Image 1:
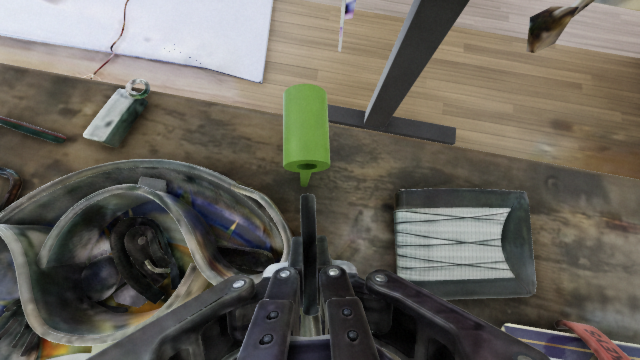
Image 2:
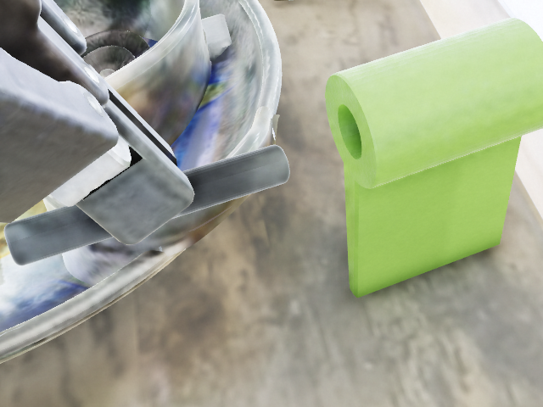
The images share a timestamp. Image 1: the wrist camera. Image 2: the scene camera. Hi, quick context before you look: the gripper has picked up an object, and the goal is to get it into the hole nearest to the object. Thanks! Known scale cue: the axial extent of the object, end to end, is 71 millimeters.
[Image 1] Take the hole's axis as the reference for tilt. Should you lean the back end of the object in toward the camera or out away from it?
away
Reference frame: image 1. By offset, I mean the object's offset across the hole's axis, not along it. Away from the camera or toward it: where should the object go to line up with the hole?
Toward it
